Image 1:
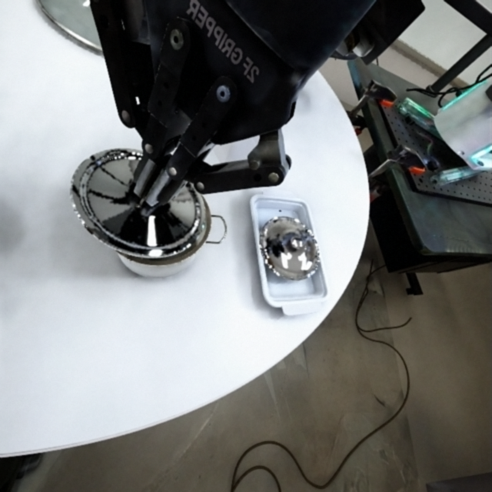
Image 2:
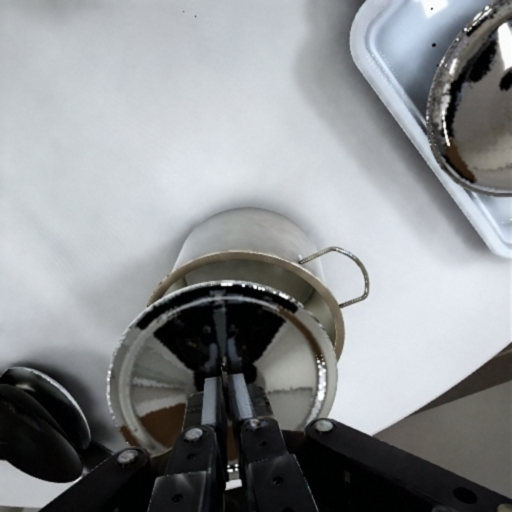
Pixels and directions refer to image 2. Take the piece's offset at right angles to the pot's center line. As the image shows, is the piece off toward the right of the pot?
No
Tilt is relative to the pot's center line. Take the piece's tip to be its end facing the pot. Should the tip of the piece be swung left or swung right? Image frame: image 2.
It should be swung right.
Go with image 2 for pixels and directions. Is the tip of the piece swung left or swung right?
It's swung left.
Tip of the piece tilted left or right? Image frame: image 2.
Left
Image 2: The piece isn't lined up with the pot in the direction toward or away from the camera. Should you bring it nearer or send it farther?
Nearer
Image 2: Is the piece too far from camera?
Yes
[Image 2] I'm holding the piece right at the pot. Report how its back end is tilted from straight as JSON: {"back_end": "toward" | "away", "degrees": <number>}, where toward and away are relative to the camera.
{"back_end": "toward", "degrees": 13}
